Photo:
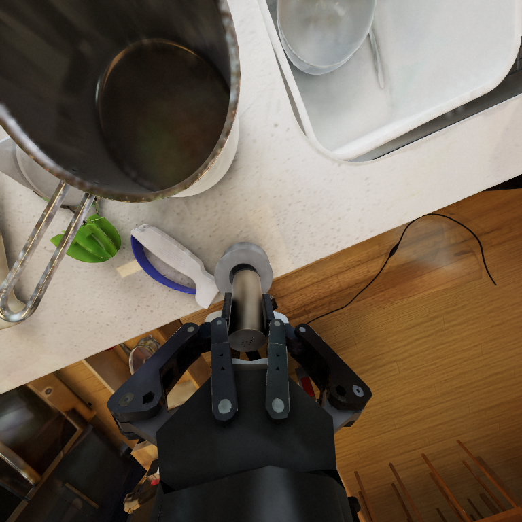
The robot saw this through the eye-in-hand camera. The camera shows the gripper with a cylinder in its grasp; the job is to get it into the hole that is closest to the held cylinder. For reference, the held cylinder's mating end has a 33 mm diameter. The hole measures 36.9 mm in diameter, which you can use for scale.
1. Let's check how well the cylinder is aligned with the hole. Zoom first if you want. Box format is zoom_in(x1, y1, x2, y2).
zoom_in(170, 230, 300, 360)
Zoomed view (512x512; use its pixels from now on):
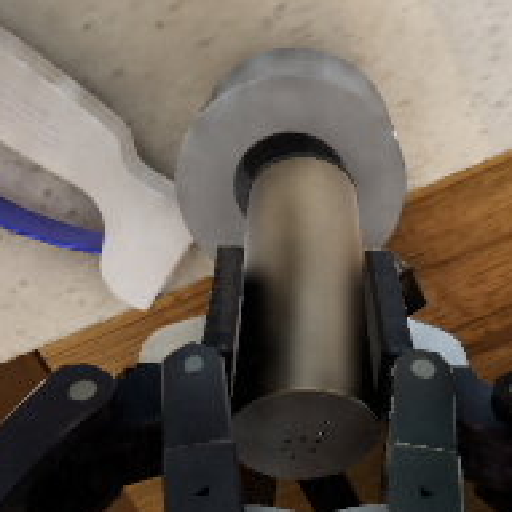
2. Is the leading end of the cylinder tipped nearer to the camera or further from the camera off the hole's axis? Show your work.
Leading end at [302, 195]
50 mm back along its center line: [304, 326]
If it were straight, that would be at [297, 275]
The difference has a component of 55.0 px further from the camera
At about 3.71 px/mm, that's 55.0 / 3.71 = 14.8 mm
Its rear end leans asin(14.8 / 50) = 17° that way, so its leading end points nearer to the camera
Final answer: nearer
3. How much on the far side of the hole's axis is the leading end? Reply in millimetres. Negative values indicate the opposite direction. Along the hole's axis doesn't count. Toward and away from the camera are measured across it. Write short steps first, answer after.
Leading end at [302, 195], hole at [291, 187]
Gap along the axis ≈ 11.1 mm
Pushed straight in, it lands at [303, 182]
Its miss has a component of 5.3 px nearer to the camera
Scale that way ≈ 2.94 px/mm
Offset = 5.3 / 2.94 = 1.8 mm
Final answer: -1.8
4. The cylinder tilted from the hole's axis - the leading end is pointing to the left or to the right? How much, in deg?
left, 3°
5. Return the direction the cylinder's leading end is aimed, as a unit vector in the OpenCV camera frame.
[-0.07, -0.55, 0.83]
